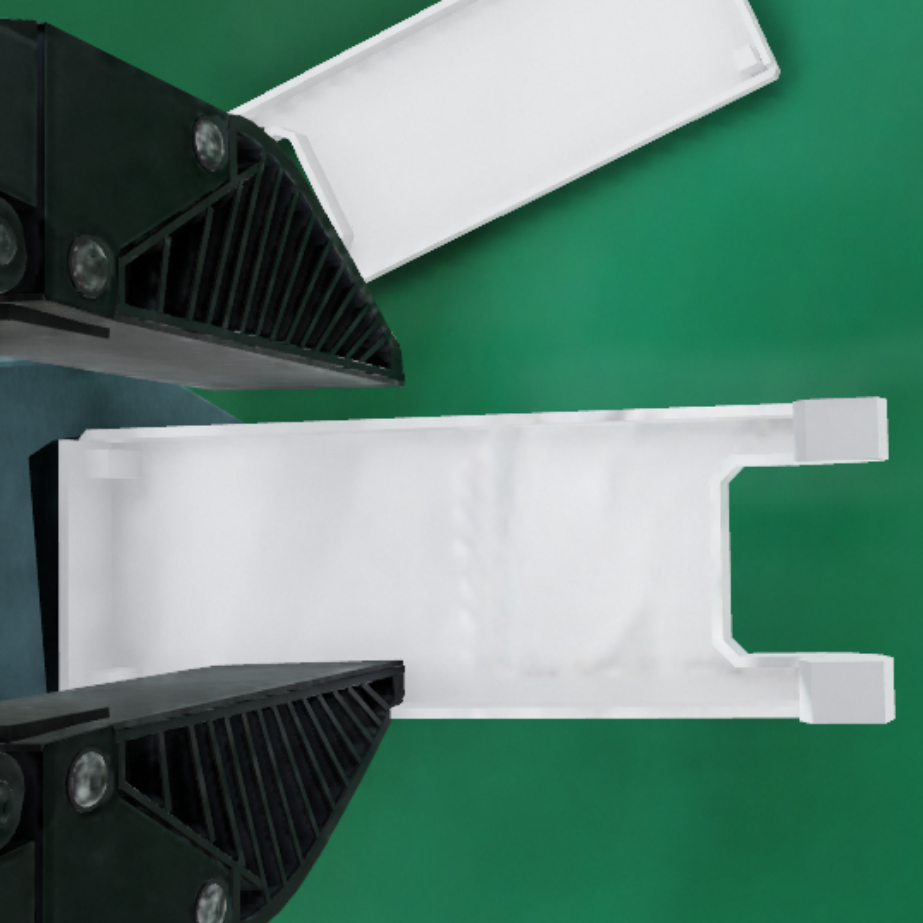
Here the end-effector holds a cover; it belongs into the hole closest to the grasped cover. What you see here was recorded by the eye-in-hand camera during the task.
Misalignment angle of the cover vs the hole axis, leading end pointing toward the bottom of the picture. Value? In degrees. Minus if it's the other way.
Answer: +1
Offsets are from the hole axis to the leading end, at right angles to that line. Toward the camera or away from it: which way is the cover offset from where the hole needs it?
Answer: Away
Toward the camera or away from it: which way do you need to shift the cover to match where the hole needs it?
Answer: Toward
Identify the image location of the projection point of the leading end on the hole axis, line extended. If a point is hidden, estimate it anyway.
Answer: (75,593)
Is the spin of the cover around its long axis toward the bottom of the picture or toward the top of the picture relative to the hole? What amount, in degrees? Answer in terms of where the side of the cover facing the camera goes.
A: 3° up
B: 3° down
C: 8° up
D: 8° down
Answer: C
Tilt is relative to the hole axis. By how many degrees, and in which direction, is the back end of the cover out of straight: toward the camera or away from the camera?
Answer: 3°, toward the camera
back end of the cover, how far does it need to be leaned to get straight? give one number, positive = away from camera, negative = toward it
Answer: +3°
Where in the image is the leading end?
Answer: (83,574)
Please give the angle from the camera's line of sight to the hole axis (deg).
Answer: 56
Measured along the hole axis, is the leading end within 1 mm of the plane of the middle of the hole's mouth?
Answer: yes
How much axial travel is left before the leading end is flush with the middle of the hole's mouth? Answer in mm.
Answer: 1 mm
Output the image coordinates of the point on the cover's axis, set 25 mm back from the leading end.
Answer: (260,570)
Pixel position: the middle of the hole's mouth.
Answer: (70,593)
